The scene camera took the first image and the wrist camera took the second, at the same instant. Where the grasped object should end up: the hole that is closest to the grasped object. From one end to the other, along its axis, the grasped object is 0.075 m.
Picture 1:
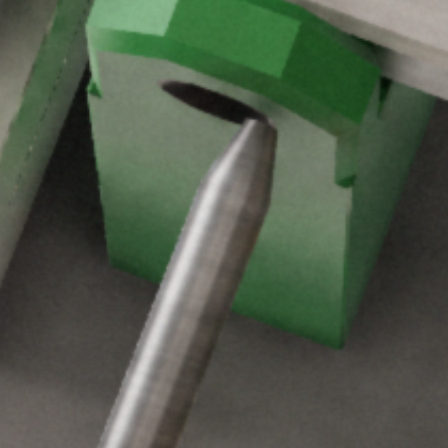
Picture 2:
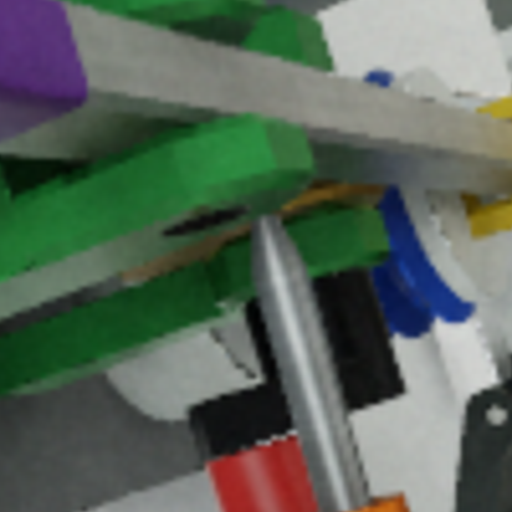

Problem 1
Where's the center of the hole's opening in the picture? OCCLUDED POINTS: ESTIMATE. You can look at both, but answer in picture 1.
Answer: (216, 104)
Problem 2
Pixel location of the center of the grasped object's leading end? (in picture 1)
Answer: (262, 125)
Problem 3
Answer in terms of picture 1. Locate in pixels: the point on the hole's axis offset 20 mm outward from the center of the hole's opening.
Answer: (129, 327)
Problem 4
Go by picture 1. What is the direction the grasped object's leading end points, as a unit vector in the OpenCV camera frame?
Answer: [0.36, -0.91, 0.20]
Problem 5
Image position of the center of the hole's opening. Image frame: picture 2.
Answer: (206, 221)
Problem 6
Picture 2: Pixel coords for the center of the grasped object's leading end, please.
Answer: (264, 218)
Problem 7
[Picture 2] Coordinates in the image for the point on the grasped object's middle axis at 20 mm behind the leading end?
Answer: (314, 394)
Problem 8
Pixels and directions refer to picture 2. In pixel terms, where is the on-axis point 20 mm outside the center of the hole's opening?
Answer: (260, 398)
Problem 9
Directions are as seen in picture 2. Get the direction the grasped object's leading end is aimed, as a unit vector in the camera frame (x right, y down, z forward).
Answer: [-0.27, -0.96, -0.01]
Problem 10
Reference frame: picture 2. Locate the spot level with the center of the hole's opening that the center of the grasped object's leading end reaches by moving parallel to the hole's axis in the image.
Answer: (260, 207)
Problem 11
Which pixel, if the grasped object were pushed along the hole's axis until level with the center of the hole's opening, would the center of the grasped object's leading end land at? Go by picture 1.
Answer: (267, 111)
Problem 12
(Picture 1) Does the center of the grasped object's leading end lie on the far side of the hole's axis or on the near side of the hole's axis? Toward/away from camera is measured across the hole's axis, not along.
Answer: Near side
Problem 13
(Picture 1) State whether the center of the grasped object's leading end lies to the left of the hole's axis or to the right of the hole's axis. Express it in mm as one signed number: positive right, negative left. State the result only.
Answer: 4
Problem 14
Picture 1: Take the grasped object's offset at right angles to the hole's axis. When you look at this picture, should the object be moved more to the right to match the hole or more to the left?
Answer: left
